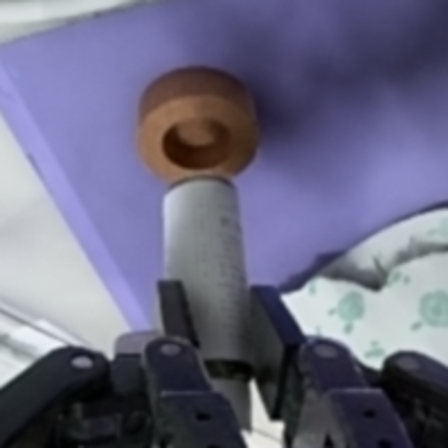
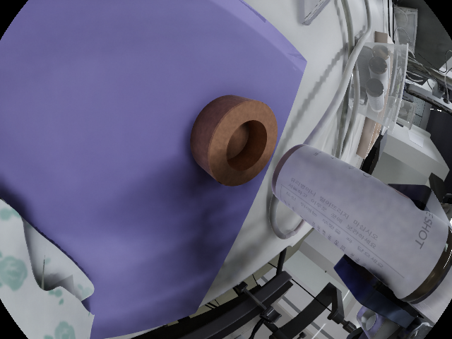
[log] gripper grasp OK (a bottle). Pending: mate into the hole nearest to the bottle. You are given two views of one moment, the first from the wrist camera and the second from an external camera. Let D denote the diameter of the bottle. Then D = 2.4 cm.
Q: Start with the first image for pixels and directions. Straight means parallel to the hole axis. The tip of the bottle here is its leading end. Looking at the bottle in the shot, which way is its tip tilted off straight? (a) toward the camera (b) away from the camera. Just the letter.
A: a
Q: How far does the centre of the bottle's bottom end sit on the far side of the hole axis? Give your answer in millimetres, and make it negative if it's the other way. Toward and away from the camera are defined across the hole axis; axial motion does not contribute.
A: -2
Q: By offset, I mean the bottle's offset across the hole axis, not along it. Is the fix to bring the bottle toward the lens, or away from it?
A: Away from the lens, 2 mm.
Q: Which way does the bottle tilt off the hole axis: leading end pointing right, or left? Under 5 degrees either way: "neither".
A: neither
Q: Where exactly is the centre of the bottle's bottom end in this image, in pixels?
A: (201, 192)
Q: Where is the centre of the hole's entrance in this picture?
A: (198, 144)
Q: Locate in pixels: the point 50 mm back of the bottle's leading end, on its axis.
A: (209, 345)
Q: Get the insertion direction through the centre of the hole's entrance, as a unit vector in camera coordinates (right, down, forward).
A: [0.08, -0.79, 0.61]
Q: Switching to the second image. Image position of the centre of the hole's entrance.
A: (248, 146)
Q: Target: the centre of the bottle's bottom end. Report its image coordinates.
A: (291, 171)
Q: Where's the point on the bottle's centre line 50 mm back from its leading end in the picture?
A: (405, 247)
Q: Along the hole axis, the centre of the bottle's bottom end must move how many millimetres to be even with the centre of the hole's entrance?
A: 24 mm
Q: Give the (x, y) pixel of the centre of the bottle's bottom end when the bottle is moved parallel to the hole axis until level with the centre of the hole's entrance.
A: (250, 148)
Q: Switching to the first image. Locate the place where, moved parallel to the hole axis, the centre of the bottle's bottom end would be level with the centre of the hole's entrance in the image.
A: (198, 140)
